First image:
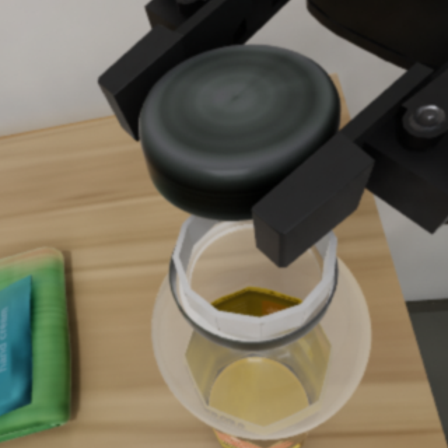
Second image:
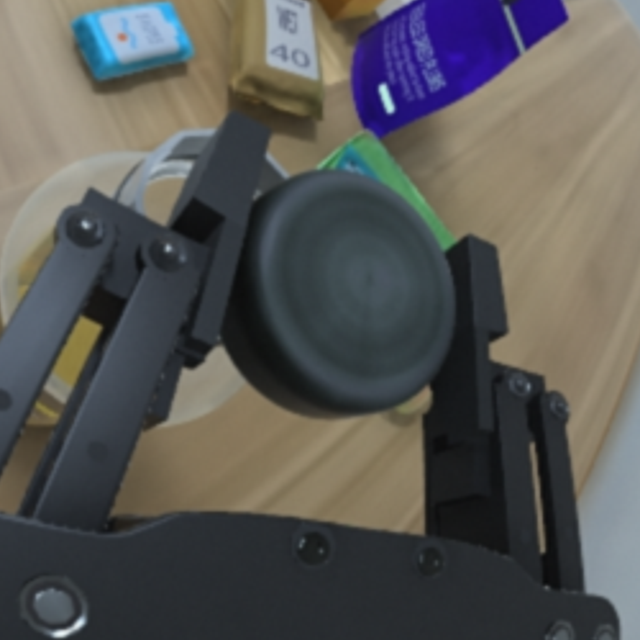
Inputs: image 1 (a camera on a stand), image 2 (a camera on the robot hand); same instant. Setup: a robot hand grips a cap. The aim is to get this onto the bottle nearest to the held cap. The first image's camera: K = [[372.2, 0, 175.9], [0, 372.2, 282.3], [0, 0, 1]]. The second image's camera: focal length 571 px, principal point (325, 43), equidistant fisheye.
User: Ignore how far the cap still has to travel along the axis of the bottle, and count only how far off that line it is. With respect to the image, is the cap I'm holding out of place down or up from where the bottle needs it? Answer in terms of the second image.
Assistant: down
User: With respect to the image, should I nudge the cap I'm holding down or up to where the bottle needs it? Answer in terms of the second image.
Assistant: up
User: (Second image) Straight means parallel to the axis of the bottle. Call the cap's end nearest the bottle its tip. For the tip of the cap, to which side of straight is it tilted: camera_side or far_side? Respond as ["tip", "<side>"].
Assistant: ["tip", "far_side"]
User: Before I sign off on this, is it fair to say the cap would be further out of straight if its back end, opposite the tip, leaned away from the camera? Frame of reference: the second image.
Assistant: No
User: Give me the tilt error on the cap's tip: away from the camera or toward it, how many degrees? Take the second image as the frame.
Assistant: Away from the camera, 2°
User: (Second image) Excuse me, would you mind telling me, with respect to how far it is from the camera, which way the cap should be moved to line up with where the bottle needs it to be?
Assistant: Nearer the camera
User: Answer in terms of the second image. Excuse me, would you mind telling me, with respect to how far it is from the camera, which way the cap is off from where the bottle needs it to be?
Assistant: Too far from the camera
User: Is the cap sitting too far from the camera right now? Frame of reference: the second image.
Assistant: Yes
